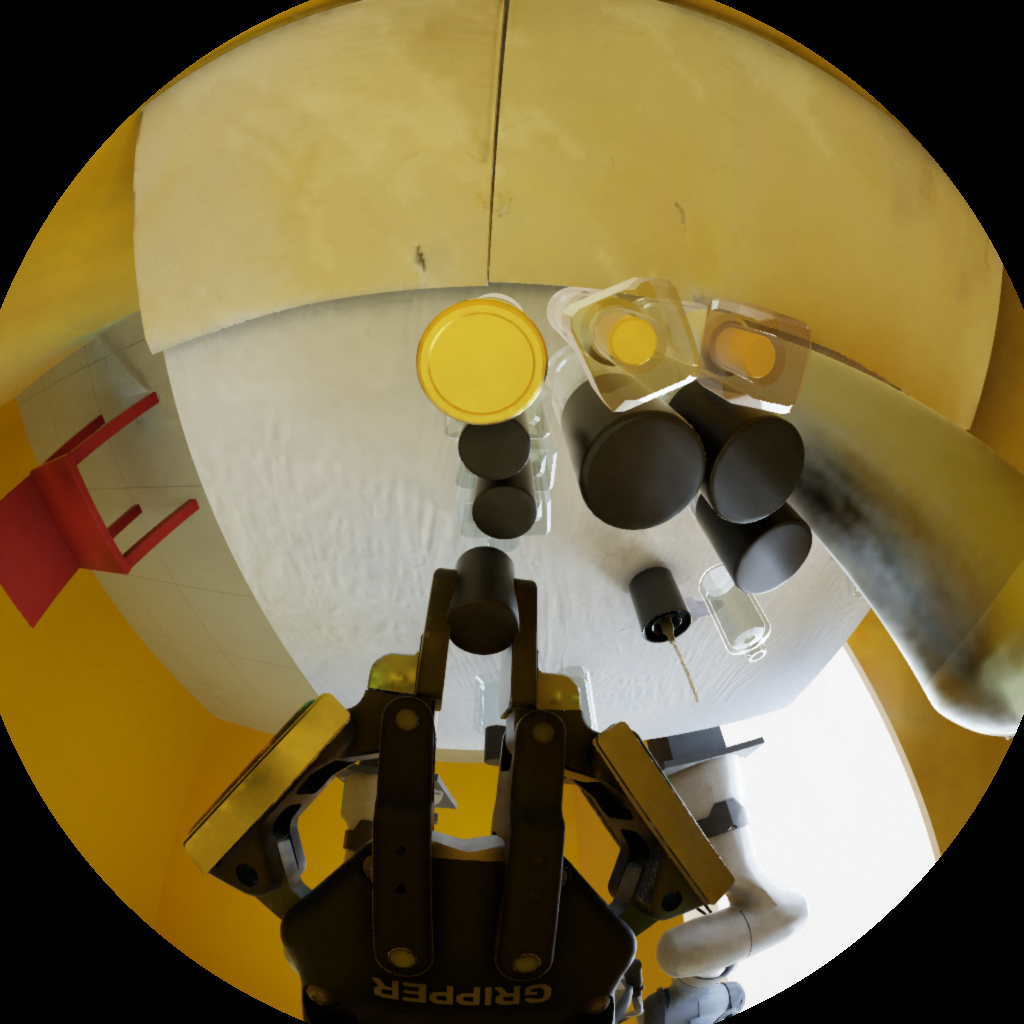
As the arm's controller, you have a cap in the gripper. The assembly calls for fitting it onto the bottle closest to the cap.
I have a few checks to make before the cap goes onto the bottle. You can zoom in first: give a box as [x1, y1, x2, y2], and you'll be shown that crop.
[420, 480, 610, 670]
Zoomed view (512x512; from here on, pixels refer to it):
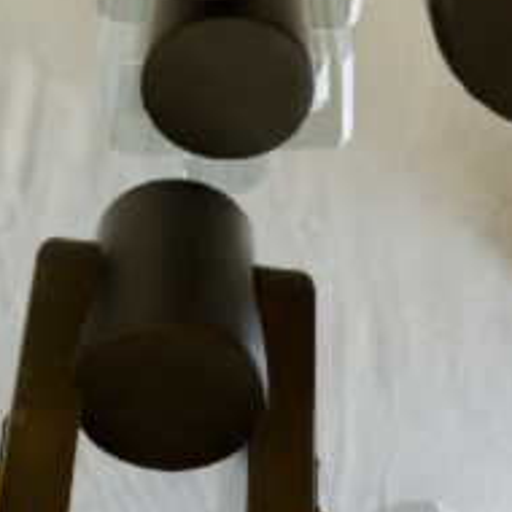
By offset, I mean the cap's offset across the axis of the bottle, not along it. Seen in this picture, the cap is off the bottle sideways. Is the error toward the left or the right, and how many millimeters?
Toward the left, 6.0 mm
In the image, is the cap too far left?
Yes
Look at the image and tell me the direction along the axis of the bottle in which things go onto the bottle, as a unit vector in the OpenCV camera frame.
[-0.01, -0.56, 0.83]
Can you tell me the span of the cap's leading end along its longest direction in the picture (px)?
163
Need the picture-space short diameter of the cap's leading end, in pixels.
135
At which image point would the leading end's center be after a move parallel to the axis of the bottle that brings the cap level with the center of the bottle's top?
(181, 153)
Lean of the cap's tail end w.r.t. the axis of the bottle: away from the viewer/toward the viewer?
Toward
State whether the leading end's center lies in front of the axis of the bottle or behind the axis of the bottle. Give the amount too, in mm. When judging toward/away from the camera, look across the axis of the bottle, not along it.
0.8 mm in front
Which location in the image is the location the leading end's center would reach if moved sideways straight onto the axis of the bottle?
(225, 256)
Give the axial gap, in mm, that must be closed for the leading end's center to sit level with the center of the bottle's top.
18.4 mm
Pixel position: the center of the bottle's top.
(226, 159)
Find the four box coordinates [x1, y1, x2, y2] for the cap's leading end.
[93, 178, 256, 314]
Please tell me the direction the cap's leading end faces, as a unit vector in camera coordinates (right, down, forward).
[-0.04, -0.41, 0.91]
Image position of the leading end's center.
(174, 249)
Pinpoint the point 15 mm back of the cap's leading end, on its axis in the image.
(171, 326)
